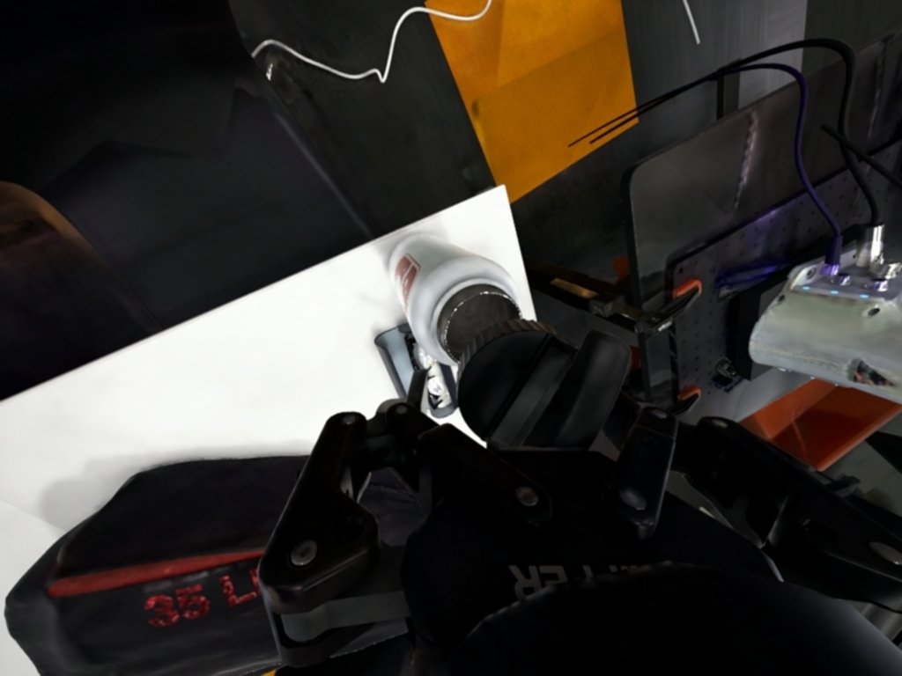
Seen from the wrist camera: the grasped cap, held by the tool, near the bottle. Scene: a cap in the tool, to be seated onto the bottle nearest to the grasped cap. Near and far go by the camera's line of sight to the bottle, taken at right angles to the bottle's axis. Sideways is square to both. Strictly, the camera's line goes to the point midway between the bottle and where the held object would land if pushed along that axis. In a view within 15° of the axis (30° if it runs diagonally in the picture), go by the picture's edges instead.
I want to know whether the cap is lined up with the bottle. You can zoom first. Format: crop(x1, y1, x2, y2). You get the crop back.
crop(380, 260, 680, 560)
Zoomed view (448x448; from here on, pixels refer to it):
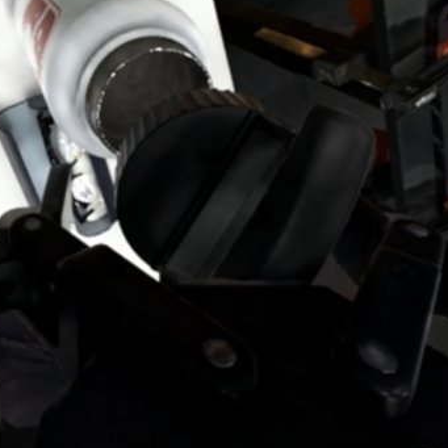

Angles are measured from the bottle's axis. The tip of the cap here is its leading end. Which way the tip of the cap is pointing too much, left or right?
It points too much to the right.

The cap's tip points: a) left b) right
b

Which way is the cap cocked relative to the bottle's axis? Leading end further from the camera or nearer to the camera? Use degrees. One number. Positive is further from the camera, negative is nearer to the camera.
15

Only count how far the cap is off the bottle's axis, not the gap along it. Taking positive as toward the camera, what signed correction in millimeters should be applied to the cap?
+10.2 mm
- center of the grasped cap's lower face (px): (202, 172)
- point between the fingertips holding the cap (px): (182, 172)
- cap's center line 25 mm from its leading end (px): (218, 205)
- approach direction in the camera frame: [-0.27, -0.40, 0.87]
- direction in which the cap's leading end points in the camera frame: [0.00, -0.32, 0.95]
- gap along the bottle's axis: 39.7 mm
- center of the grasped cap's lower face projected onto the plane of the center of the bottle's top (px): (163, 128)
